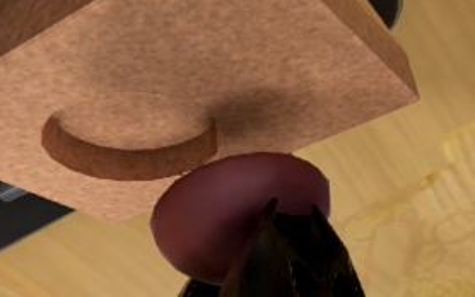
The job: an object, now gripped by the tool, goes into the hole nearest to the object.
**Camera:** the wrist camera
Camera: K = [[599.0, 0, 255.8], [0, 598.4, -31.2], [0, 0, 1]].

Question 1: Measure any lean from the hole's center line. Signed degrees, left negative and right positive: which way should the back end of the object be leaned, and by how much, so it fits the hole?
-6.8°
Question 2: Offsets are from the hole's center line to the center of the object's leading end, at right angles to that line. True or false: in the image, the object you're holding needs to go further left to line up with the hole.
True
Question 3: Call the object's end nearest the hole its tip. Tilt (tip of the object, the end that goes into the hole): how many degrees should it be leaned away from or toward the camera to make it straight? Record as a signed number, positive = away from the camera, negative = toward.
-4.6°
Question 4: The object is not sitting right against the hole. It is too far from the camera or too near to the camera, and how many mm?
Too near to the camera, by 9.6 mm.
